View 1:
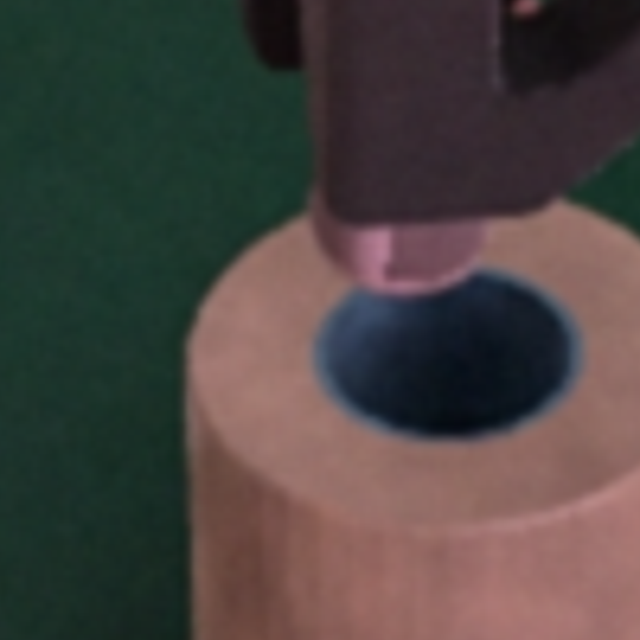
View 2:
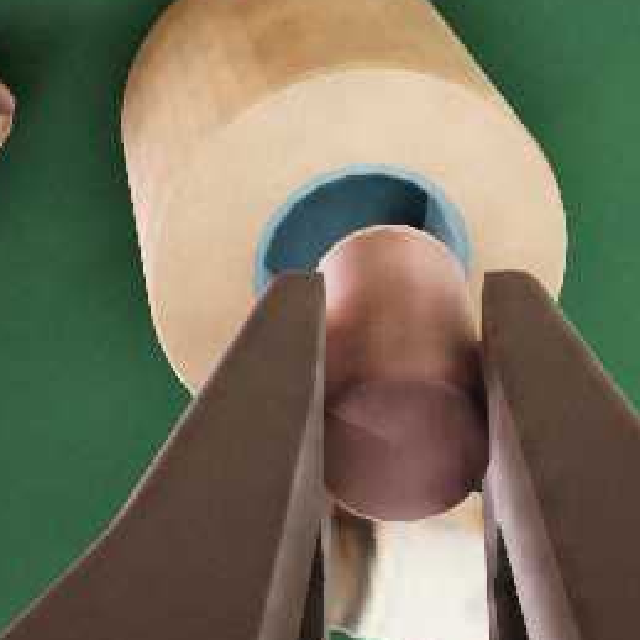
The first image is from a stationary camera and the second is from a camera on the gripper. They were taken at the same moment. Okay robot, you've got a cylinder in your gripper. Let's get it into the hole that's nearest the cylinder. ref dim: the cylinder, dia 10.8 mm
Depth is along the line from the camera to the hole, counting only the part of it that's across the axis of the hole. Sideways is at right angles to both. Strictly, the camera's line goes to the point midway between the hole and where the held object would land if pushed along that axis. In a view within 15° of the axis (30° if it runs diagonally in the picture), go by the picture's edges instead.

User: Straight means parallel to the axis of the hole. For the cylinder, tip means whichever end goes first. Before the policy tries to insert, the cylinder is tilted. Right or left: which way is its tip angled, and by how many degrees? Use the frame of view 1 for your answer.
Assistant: Left, 5 degrees

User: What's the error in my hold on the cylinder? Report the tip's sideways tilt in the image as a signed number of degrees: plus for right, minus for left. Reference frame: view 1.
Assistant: -5°

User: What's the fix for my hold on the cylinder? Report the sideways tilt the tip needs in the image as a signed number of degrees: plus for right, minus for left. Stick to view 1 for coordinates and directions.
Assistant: 5°

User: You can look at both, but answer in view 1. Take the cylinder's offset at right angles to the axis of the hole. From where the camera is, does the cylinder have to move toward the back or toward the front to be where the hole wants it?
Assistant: back

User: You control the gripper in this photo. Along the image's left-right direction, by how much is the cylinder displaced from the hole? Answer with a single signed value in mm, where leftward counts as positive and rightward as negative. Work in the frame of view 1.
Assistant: +2.9 mm

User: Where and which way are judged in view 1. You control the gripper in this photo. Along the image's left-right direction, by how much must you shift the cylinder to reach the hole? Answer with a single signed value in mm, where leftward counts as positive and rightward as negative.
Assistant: -2.9 mm

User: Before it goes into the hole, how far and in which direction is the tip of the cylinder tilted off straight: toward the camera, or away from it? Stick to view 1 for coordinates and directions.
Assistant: 8° away from the camera

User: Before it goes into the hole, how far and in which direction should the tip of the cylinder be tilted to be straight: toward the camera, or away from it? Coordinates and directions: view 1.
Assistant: 8° toward the camera

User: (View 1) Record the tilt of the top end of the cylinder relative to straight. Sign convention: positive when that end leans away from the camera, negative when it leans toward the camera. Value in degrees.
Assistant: -8°
